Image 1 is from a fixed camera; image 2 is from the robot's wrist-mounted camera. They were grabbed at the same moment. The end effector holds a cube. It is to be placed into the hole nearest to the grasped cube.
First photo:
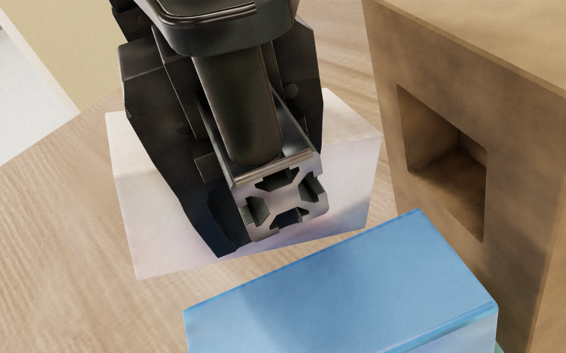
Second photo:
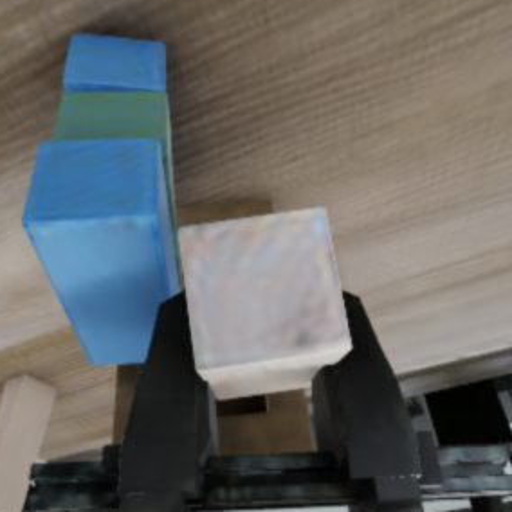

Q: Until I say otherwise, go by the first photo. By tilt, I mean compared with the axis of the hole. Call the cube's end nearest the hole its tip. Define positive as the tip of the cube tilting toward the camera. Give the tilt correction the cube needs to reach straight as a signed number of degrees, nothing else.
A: 16.2
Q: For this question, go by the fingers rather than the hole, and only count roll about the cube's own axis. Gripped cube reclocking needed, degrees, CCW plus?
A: -6.1°
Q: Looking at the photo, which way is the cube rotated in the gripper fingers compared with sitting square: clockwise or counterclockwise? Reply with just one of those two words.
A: counterclockwise
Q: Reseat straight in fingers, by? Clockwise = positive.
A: +6.1°
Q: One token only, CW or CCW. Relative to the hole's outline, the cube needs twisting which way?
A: CW
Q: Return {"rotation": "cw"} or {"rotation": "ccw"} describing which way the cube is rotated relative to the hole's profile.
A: {"rotation": "ccw"}
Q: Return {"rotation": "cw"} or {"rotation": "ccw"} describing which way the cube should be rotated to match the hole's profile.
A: {"rotation": "cw"}
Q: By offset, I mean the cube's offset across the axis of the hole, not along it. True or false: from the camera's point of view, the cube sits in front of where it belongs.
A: False
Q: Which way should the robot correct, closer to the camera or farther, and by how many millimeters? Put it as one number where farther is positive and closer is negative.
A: -8.0 mm
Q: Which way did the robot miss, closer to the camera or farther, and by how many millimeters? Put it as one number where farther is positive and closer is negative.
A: +8.0 mm
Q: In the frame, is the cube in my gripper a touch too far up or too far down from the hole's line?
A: up
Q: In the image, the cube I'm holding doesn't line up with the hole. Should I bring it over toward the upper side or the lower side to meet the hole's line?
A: lower
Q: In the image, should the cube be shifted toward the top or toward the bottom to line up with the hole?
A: Toward the bottom
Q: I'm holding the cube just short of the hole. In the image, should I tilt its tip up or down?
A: Up
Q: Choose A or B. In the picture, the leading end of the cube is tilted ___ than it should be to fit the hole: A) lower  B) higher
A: A
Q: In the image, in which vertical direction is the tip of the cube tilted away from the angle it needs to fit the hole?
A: Down
